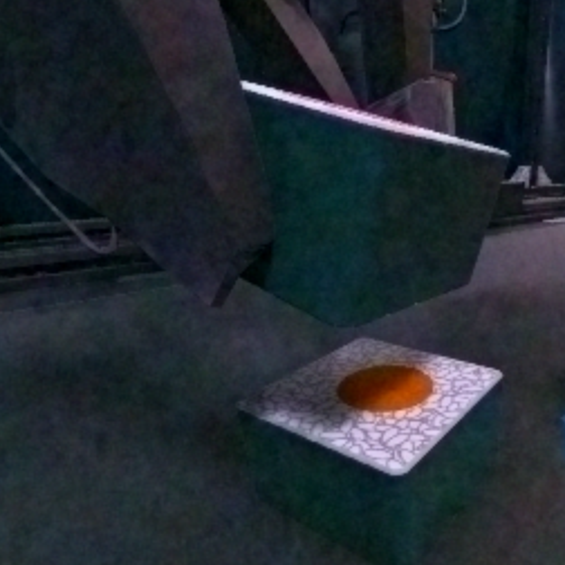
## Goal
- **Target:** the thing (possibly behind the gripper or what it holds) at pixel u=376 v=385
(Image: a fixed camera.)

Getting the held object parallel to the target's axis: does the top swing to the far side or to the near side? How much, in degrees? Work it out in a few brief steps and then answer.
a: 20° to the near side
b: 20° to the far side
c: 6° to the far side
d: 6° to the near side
If it were straight, the held object would be seen about 79° from end-on
It's seen about 73° from end-on
Its top leans 79 - 73 = 6° to the near side, so its leading end points to the far side
Final answer: c
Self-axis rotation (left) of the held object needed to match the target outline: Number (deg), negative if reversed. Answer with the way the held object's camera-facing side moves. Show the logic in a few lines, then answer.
Across its leading end, its midline runs from (246, 223) to (424, 304)
Matched to the target, that would run from (250, 223) to (421, 305)
So it's rolled about 3° right
Final answer: 3
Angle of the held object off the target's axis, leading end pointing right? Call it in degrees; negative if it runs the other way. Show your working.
Leading end at (327, 260)
20 mm back along its center line: (348, 120)
If it were straight, that would be at (310, 115)
The difference has a component of 38.3 px right
At about 7.32 px/mm, that's 38.3 / 7.32 = 5.2 mm
Its top leans asin(5.2 / 20) = 15° that way, so its leading end points left
Final answer: -15
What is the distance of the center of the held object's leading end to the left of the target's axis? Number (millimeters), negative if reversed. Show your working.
Leading end at (327, 260), target at (376, 385)
Gap along the axis ≈ 23.9 mm
Pushed straight on, it lands at (342, 390)
Its miss has a component of 34.1 px left
Scale that way ≈ 5.45 px/mm
Offset = 34.1 / 5.45 = 6.3 mm
Final answer: 6.3
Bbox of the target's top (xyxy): [227, 334, 508, 476]
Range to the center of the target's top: 8.0 cm
